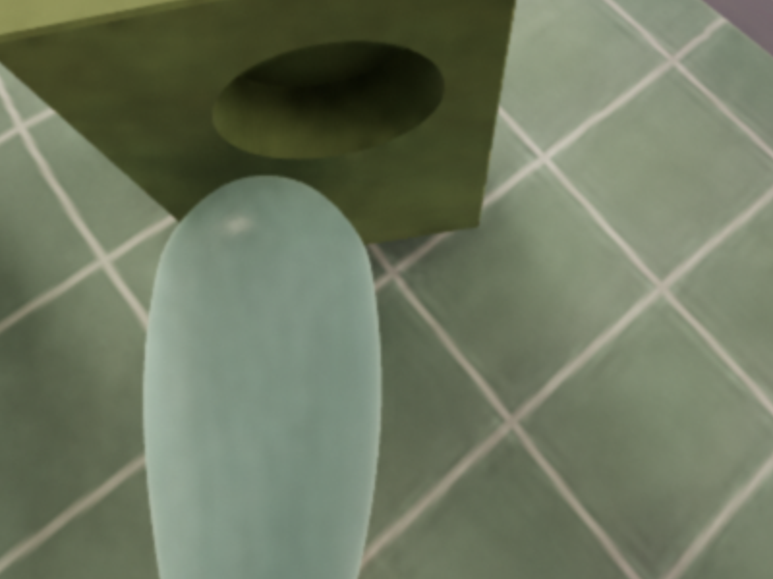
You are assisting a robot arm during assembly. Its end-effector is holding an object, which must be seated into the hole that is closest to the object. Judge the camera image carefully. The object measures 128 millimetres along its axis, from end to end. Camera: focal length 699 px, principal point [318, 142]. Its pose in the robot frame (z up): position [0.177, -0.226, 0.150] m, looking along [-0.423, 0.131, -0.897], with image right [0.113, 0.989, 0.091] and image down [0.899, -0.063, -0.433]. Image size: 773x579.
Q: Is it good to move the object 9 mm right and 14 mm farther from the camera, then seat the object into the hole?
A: No. That move goes the wrong way. Tilt the object's back end 7° right and 5° closer to the camera, pivoting on its leading end. Move the object 9 mm right and 14 mm closer to the camera. Then slide it straight in.
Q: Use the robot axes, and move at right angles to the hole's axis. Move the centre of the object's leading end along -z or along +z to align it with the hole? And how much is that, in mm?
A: +z, 15 mm
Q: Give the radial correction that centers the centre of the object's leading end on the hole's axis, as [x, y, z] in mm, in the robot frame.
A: [0.0, 7.6, 15.1]
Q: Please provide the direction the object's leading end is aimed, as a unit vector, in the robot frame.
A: [-0.99, 0.11, 0.10]
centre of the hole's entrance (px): [326, 108]
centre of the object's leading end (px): [267, 179]
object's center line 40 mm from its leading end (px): [258, 482]
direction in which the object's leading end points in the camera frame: [0.00, -0.94, 0.34]
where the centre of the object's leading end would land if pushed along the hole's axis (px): [265, 160]
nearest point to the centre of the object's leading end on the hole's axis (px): [329, 130]
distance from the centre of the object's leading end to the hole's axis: 17 mm
